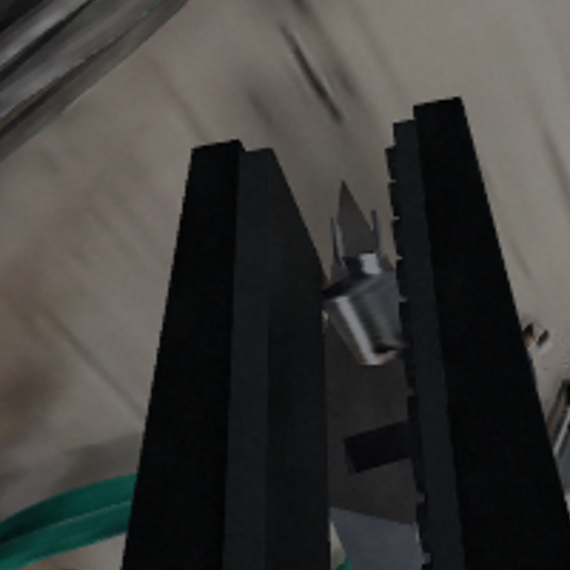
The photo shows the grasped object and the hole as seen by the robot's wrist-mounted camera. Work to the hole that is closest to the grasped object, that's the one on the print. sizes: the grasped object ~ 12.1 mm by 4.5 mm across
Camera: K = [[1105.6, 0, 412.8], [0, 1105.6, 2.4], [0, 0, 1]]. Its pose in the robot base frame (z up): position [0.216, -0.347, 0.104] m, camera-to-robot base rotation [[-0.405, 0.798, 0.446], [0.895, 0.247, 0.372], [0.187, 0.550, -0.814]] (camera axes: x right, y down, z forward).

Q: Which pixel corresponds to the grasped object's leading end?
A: (407, 339)

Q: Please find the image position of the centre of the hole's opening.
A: (394, 442)

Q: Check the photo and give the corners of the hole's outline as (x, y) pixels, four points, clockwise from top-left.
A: (342, 438), (440, 409), (448, 445), (348, 475)

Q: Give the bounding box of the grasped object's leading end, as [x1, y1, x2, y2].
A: [356, 312, 458, 367]

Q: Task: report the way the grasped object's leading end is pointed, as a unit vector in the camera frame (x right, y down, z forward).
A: [0.14, 0.54, 0.83]

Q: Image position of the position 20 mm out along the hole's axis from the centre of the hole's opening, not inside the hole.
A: (358, 343)

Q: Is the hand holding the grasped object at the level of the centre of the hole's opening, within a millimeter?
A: no

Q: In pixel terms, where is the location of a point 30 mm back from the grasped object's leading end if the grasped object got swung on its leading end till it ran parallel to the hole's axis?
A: (350, 166)

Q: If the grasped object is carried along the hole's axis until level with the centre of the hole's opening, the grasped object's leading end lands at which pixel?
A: (425, 396)

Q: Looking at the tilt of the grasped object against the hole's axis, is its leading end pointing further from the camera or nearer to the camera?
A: further

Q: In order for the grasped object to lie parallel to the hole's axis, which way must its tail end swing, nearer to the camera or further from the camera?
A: further

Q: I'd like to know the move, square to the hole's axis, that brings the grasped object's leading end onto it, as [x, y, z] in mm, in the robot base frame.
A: [2.9, -4.0, 5.1]

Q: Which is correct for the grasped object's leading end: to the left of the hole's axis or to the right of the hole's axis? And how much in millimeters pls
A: right, 5 mm

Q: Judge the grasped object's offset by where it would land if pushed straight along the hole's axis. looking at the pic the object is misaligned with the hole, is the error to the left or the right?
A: to the right

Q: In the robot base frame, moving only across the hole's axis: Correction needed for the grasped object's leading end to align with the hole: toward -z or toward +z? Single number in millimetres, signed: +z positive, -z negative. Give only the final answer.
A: 5

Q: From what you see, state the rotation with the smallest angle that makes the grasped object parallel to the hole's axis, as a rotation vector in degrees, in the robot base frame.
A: [12, -17, -1]

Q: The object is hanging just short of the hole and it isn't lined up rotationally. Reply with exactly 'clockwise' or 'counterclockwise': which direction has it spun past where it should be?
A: clockwise

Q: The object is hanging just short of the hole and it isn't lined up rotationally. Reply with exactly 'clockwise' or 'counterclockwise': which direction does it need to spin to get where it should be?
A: counterclockwise

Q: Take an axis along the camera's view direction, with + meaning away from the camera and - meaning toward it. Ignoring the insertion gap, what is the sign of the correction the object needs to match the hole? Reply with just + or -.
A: -
